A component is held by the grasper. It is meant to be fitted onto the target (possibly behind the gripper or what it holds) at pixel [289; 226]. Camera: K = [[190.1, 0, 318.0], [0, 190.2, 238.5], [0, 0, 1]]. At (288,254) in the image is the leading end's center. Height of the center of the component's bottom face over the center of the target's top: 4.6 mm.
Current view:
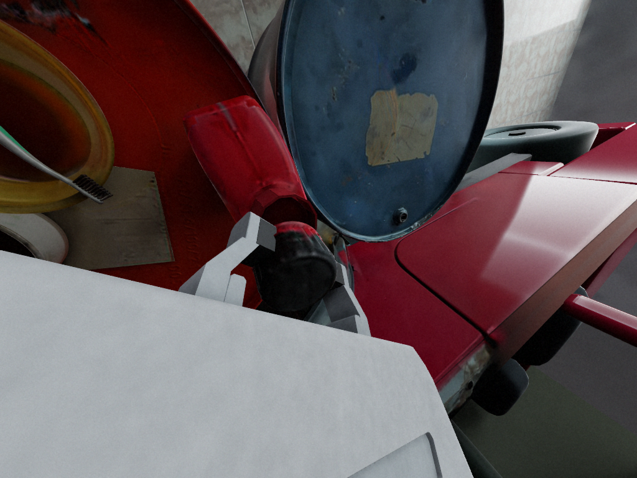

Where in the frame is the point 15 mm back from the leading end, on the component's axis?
(295,269)
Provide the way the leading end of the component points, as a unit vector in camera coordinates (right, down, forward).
[-0.39, -0.48, 0.79]
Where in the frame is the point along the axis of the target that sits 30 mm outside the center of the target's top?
(309,247)
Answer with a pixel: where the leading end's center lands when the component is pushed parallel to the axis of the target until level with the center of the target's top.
(285,251)
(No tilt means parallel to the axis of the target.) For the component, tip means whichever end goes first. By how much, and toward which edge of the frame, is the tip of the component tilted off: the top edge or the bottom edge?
5° toward the top edge
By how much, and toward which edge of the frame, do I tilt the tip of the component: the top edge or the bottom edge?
5° toward the bottom edge
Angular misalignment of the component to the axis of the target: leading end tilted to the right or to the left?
Right
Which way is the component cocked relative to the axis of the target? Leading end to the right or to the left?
Right
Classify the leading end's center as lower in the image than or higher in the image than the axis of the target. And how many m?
0.0163 m lower
